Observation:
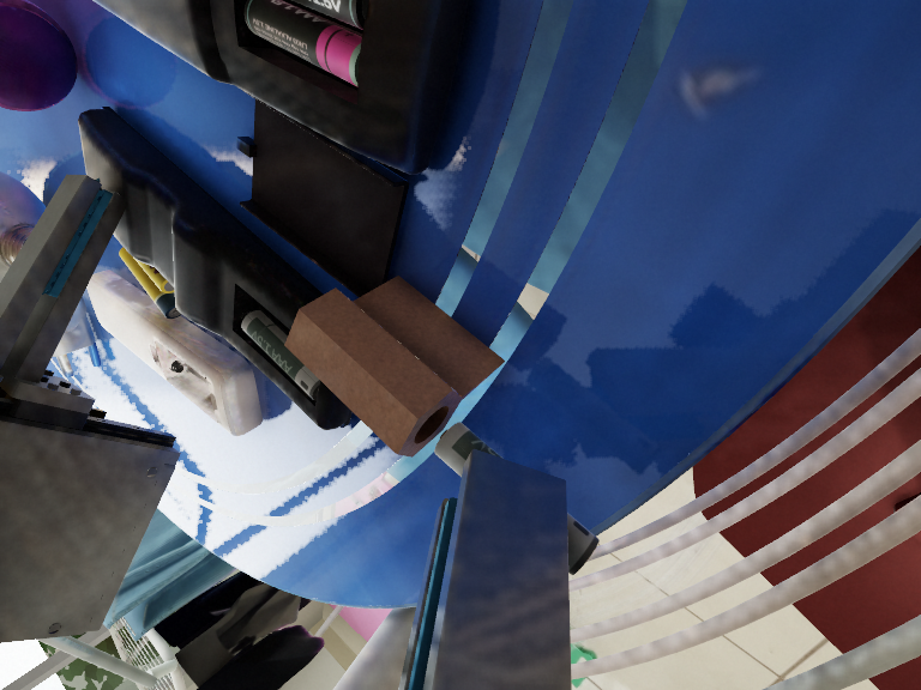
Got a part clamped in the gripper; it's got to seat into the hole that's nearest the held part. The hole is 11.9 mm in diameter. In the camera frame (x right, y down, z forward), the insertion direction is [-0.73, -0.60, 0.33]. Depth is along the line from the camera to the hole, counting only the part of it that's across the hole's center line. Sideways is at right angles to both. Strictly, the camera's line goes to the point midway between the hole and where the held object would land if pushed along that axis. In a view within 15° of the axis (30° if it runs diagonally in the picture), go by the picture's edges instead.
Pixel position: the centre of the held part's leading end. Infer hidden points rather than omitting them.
(443, 434)

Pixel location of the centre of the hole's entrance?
(431, 425)

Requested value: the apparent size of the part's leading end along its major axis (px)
40

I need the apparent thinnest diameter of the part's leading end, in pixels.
9

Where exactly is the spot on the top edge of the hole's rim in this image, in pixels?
(448, 406)

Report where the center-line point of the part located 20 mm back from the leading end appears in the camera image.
(504, 486)

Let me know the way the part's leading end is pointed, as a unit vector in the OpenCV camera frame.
[-0.75, -0.59, 0.31]

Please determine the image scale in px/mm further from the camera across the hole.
1.1

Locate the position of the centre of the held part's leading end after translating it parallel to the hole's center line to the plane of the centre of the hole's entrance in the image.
(438, 429)

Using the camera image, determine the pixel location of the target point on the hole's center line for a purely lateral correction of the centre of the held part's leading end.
(437, 430)

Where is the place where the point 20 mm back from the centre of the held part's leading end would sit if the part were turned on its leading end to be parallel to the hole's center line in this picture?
(502, 488)

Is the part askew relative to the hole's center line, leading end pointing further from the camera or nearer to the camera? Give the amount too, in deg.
1° nearer

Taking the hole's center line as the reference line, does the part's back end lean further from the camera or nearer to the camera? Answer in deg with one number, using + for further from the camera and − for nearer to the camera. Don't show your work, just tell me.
1

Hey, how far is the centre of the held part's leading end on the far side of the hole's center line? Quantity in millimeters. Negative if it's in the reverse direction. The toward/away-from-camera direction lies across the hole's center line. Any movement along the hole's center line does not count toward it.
7.4
